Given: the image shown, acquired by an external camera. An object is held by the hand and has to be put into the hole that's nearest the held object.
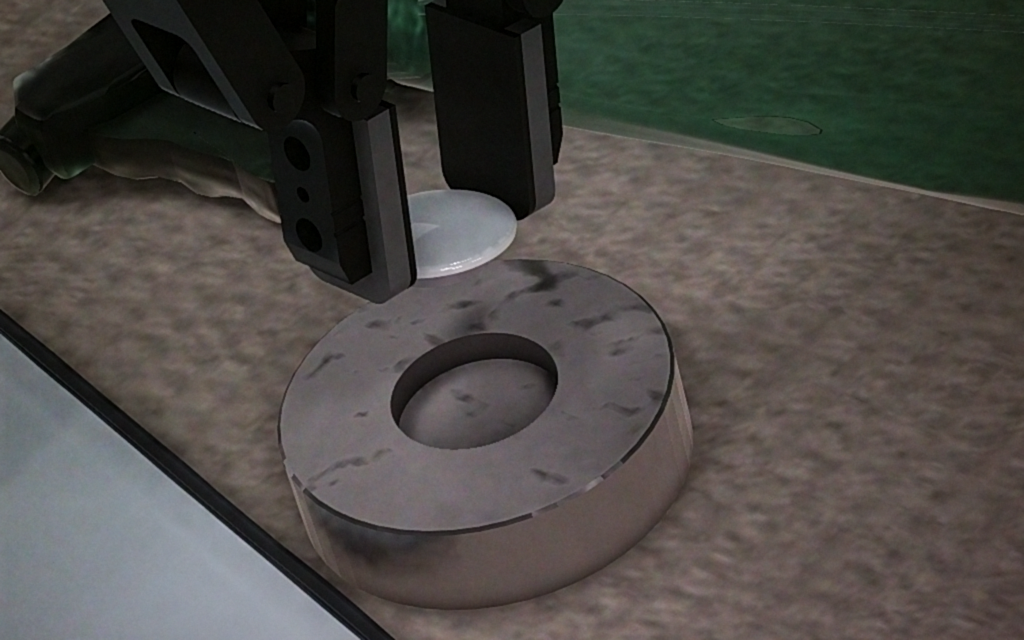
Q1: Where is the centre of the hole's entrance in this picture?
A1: x=474, y=390

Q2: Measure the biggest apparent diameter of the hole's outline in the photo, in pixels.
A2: 172 px

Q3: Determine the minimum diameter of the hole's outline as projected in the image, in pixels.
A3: 111 px

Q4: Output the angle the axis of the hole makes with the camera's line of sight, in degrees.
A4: 50°

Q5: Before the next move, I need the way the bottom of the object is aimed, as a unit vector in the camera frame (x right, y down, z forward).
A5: [0.12, 0.86, 0.49]

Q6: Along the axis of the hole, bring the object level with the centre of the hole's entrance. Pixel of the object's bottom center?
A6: x=459, y=336

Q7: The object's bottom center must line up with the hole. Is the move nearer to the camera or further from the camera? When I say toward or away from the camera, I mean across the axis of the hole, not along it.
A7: Nearer

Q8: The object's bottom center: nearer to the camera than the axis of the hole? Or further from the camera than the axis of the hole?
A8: Further

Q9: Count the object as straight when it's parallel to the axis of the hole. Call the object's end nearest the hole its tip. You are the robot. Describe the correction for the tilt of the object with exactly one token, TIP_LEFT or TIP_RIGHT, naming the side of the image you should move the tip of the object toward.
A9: TIP_RIGHT

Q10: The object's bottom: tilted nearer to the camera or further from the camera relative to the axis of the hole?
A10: Nearer

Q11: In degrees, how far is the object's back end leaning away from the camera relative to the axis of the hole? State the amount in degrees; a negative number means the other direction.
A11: +10
